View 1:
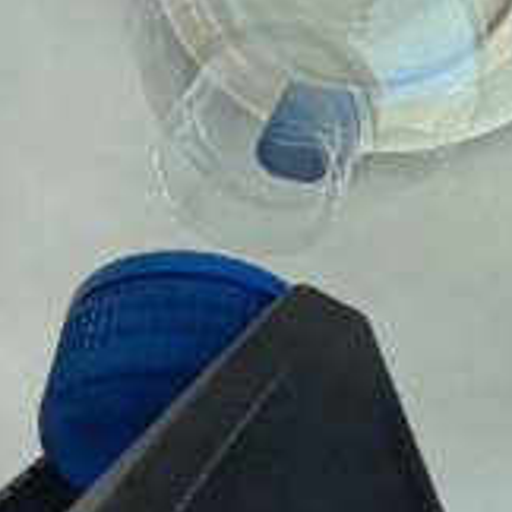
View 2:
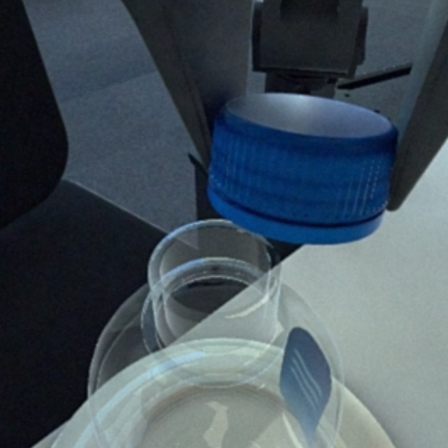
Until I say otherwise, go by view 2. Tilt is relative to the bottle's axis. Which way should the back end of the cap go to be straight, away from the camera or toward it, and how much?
Toward the camera, 16 degrees.

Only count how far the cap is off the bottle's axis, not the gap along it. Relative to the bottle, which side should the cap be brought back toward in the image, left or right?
Left

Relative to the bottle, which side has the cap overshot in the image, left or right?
Right

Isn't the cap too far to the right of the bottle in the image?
Yes

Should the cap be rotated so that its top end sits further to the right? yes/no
no

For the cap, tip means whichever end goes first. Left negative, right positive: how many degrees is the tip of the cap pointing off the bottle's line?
-4°

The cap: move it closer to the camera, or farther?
Closer

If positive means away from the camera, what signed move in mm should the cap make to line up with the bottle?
-5 mm

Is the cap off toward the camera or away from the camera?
away from the camera
